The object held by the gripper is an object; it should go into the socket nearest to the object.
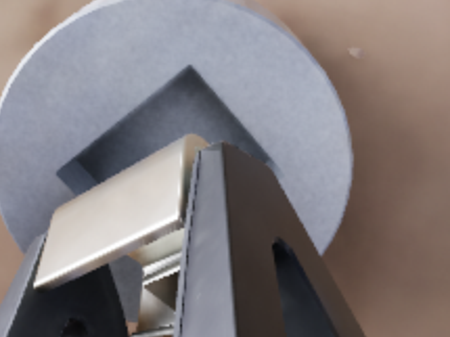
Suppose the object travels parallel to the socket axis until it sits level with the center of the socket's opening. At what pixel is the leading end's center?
(172, 163)
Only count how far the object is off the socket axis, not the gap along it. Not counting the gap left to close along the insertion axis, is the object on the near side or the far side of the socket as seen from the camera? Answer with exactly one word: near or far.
near
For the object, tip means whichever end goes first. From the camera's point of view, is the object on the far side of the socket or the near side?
The near side
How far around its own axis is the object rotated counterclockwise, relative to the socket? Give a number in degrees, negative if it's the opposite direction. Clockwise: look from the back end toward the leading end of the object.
0
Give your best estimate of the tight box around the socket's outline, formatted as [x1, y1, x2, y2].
[54, 63, 286, 273]
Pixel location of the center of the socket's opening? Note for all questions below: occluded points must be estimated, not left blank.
(169, 174)
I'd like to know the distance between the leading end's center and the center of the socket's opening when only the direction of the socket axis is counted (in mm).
16.7 mm
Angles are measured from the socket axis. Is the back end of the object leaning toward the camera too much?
No
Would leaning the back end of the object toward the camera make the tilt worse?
No
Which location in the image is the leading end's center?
(167, 200)
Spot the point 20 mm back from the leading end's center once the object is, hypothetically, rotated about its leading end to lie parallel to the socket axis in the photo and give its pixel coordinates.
(159, 264)
